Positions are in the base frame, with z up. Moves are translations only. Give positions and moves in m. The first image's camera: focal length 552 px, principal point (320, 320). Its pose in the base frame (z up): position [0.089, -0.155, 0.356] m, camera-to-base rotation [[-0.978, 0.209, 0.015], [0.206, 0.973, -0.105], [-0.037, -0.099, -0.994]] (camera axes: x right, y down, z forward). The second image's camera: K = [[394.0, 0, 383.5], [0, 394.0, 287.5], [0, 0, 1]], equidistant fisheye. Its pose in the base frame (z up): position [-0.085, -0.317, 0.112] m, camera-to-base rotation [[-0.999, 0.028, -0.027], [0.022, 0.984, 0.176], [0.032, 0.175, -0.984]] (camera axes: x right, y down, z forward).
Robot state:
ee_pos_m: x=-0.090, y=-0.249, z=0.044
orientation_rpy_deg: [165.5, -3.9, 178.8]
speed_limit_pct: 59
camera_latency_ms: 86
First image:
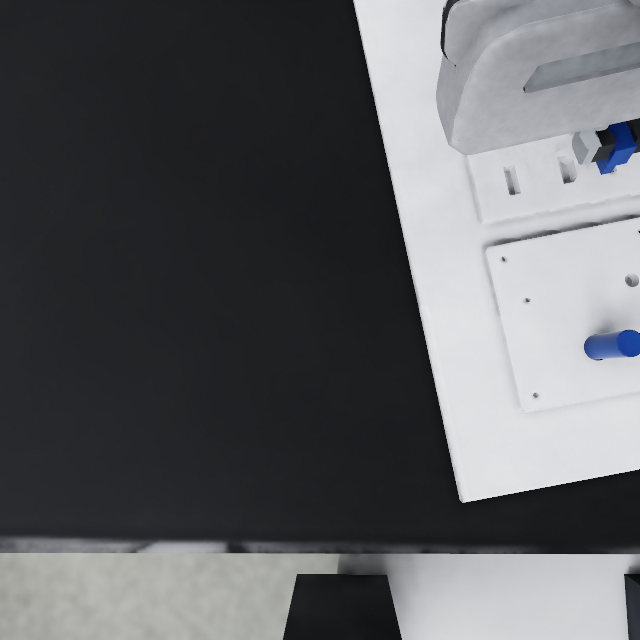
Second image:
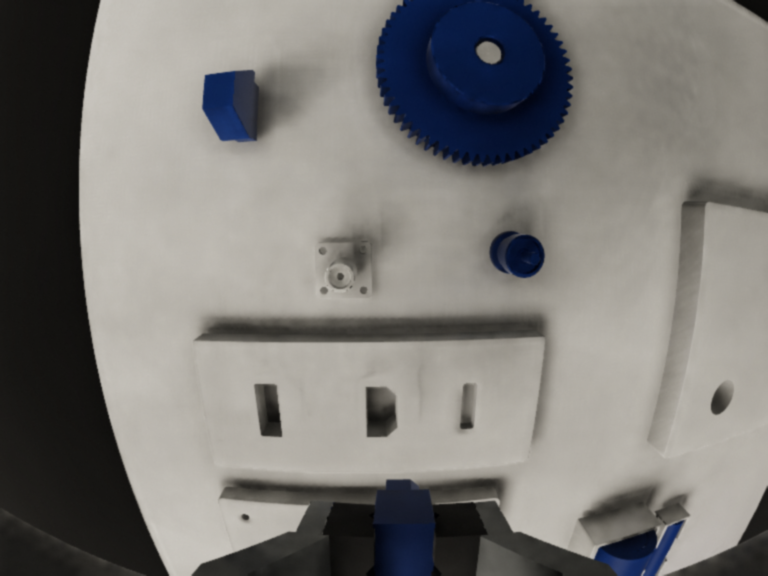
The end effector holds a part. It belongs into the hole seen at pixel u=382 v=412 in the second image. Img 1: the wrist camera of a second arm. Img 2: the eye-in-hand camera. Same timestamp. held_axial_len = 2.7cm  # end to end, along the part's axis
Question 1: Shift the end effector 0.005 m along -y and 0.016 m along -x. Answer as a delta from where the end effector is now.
x=-0.016, y=-0.005, z=0.000

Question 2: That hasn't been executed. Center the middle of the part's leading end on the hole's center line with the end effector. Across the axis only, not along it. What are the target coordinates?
x=-0.086, y=-0.259, z=0.044

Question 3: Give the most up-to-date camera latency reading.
86 ms
